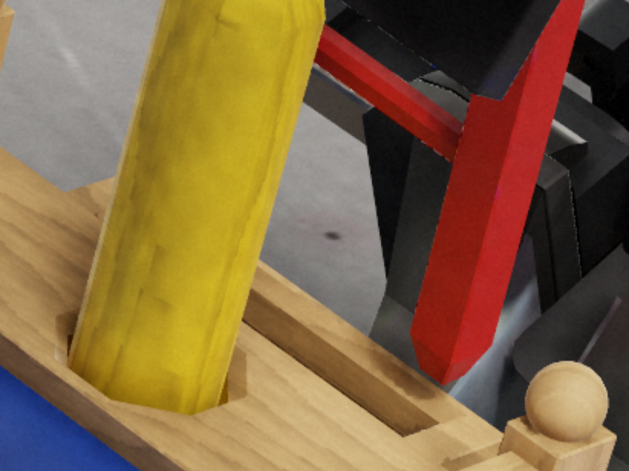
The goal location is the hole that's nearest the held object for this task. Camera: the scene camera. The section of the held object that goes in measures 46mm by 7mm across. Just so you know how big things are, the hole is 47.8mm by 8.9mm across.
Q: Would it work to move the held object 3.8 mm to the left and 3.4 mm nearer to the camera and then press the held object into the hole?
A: Not yet. Swing the held object's upper end 7° further from the camera, pivoting on its bottom. Then make that move, and push it straight in.

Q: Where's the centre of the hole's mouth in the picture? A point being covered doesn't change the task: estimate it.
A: (276, 313)

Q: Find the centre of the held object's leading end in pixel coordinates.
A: (320, 281)

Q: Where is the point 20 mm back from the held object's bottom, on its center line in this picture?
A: (354, 143)

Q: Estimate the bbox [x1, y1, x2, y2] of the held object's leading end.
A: [174, 176, 470, 391]

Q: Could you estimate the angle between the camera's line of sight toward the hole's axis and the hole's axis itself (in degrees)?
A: 60

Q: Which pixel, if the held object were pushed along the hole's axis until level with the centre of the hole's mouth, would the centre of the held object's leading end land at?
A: (313, 308)

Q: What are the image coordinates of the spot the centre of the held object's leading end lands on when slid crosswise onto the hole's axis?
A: (284, 286)
